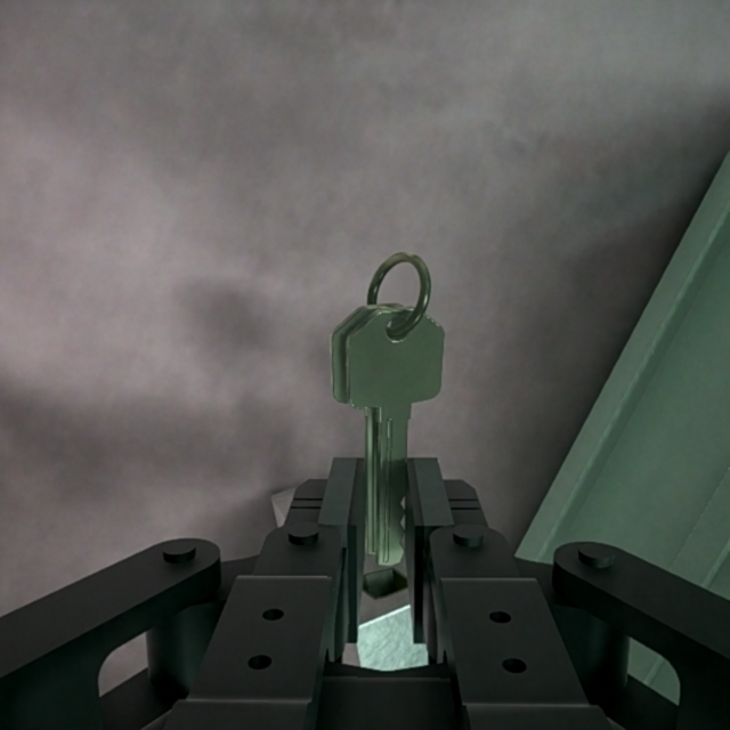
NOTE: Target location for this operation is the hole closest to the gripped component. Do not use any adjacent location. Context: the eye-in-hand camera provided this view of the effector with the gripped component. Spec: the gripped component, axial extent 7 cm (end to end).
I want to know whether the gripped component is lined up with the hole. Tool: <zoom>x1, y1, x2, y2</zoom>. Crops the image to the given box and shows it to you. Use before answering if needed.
<zoom>290, 410, 530, 650</zoom>
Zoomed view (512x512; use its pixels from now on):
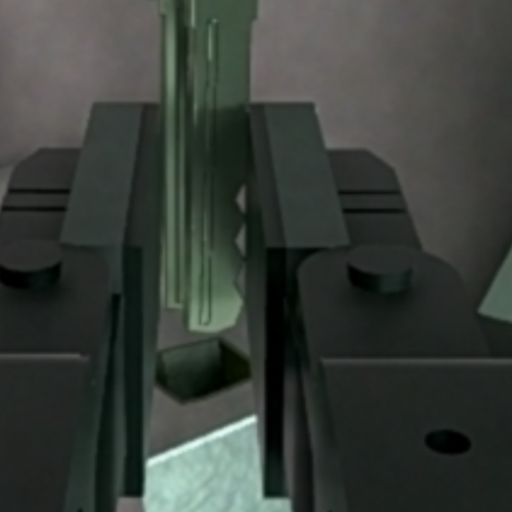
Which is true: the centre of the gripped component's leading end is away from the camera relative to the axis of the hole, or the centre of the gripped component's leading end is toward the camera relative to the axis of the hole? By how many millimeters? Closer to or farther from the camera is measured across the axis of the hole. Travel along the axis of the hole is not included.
toward, 2.5 mm
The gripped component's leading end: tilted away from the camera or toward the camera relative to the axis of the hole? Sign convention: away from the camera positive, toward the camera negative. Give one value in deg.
1
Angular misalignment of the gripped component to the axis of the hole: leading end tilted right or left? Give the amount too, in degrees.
left, 9°
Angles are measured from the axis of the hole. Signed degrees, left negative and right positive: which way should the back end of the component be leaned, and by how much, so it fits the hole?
-9°
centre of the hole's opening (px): (197, 368)
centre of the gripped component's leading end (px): (198, 318)
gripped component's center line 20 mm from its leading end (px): (201, 157)
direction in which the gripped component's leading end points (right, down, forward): [0.00, 0.92, 0.38]
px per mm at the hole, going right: 9.1
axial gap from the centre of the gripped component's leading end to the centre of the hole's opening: 8.2 mm
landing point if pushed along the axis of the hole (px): (209, 380)
